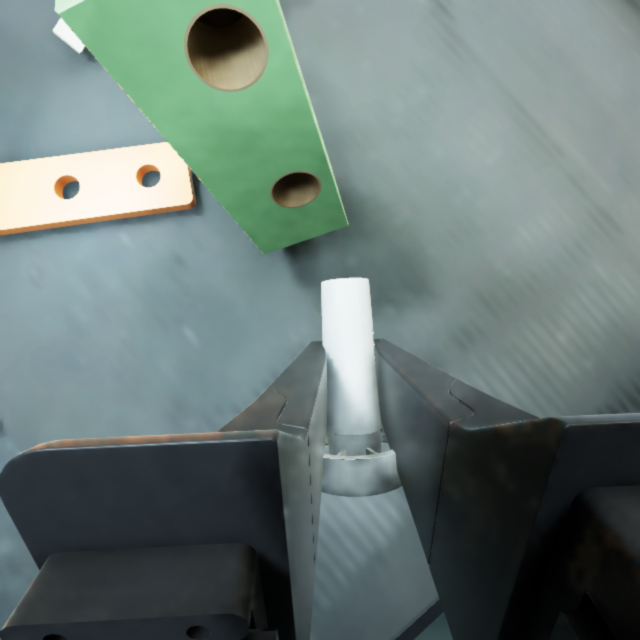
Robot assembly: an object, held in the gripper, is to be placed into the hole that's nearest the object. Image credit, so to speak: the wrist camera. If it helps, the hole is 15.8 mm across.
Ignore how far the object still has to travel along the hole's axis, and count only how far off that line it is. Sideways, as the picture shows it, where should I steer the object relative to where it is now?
Further left
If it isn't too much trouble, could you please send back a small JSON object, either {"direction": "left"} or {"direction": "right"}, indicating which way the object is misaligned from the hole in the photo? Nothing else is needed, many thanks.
{"direction": "right"}
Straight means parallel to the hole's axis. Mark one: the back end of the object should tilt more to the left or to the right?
right
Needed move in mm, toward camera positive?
-1 mm
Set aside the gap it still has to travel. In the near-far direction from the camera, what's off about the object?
It's too near the camera.
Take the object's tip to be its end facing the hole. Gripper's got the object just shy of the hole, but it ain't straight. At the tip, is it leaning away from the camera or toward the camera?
Toward
